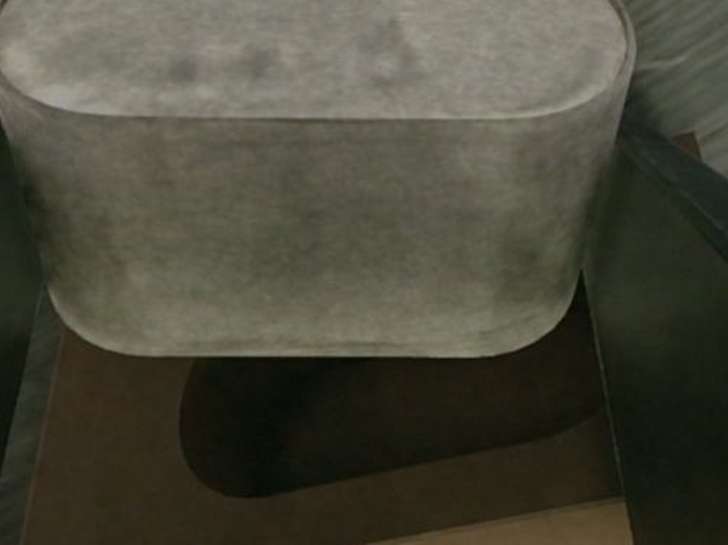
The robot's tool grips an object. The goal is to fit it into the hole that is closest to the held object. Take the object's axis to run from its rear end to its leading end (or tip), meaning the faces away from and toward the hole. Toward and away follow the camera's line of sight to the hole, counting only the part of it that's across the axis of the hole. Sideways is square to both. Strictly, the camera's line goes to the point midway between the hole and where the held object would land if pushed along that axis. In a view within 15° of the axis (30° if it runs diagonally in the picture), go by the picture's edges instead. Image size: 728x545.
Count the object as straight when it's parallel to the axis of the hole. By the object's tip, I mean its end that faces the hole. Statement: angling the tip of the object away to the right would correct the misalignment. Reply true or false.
true
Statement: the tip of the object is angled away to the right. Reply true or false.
false
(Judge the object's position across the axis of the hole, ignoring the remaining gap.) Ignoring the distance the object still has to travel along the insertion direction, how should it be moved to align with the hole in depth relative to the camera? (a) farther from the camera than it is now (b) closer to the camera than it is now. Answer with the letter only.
b
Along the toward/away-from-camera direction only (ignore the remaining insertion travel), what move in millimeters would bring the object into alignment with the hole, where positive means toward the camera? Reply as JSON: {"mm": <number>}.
{"mm": 1.2}
